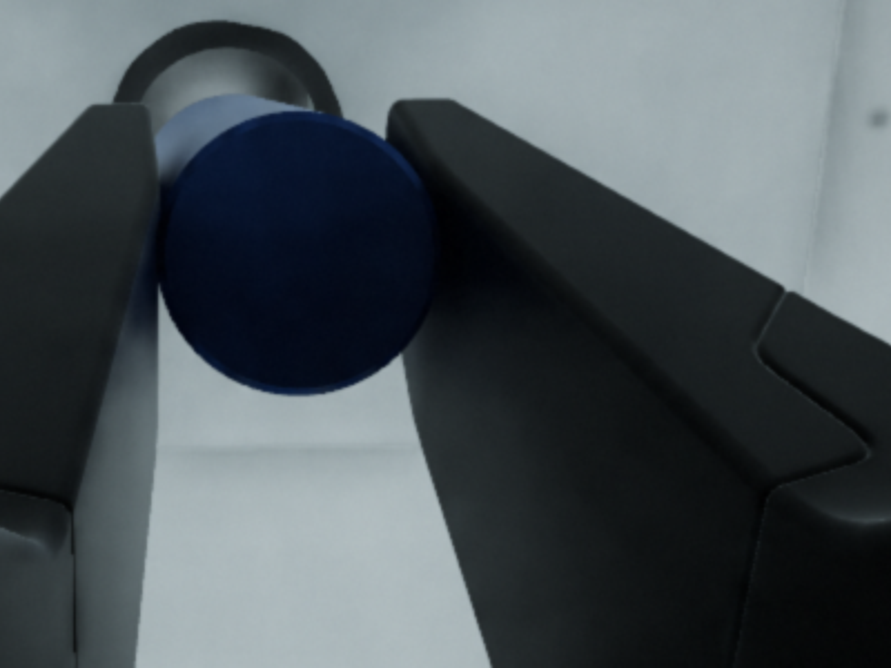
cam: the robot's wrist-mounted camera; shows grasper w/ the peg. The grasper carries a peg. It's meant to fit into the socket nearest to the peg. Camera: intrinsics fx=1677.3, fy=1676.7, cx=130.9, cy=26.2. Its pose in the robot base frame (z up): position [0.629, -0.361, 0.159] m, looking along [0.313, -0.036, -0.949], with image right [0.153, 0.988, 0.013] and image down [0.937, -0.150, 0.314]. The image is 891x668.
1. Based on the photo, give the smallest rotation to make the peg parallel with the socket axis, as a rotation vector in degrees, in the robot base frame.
[3, 20, 0]
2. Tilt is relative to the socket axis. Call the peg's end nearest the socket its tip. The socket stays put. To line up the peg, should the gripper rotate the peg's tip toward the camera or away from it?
Rotate the tip 19° toward the camera.
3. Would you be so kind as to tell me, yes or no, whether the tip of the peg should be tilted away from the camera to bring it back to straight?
No
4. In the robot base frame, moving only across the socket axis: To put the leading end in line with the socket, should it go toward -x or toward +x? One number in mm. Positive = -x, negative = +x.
-0.1
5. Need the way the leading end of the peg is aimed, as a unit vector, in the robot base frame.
[0.33, -0.05, -0.94]
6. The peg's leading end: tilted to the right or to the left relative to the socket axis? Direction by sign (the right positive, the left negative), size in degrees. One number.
-4
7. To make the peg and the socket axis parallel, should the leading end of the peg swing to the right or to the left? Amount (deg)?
Right, 4°
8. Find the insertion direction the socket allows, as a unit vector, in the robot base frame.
[0.00, 0.00, -1.00]
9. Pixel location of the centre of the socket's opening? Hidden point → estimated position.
(225, 135)
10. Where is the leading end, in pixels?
(233, 187)
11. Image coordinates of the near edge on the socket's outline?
(210, 48)
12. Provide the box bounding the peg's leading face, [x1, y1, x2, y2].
[139, 94, 326, 280]
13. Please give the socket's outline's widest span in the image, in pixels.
185 px
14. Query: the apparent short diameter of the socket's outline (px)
170 px
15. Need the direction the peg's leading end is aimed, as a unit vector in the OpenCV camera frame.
[-0.01, 0.03, 1.00]
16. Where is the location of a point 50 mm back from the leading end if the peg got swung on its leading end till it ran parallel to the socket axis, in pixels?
(295, 540)
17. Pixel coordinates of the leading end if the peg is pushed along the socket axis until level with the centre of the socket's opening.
(223, 134)
